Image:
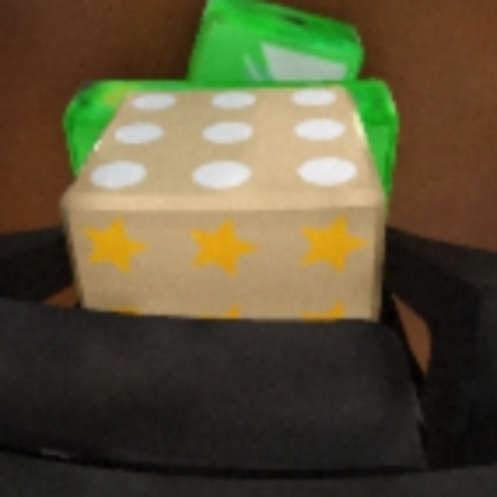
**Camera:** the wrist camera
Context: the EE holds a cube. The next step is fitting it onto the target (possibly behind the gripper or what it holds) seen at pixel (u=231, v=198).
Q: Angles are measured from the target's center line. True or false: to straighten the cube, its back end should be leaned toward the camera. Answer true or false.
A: false
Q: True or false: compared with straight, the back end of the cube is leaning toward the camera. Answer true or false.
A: true
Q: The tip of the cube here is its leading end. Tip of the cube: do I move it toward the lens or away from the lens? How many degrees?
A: Toward the lens, 8°
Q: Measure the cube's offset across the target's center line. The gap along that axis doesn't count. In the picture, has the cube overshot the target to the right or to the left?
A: It has overshot to the right.
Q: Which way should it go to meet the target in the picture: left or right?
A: Left
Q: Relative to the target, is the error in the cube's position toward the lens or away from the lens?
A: Toward the lens
